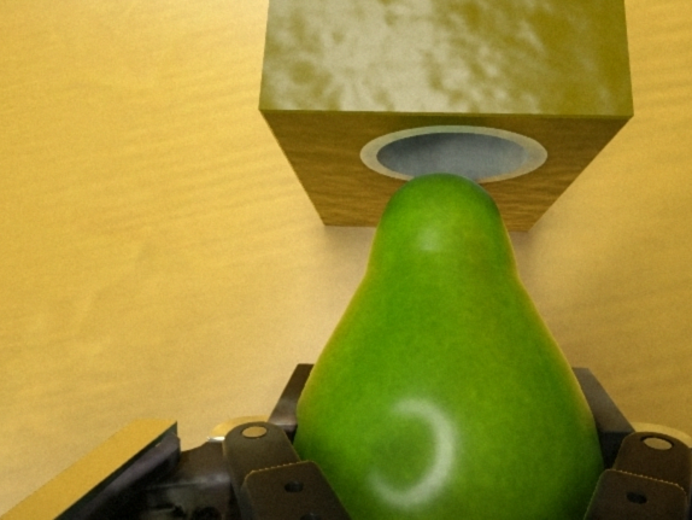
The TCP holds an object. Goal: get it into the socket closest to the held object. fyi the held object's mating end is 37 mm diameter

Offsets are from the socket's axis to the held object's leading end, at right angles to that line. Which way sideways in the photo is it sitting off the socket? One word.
left
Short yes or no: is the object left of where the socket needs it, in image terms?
Yes
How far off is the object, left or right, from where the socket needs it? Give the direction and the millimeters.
2.8 mm left
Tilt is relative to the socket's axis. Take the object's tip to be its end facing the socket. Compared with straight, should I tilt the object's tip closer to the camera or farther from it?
Closer to the camera.
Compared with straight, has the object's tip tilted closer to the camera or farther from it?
Farther from the camera.
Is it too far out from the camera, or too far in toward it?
Too far out from the camera, 5.0 mm.
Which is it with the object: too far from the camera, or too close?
Too far from the camera, 5.0 mm.
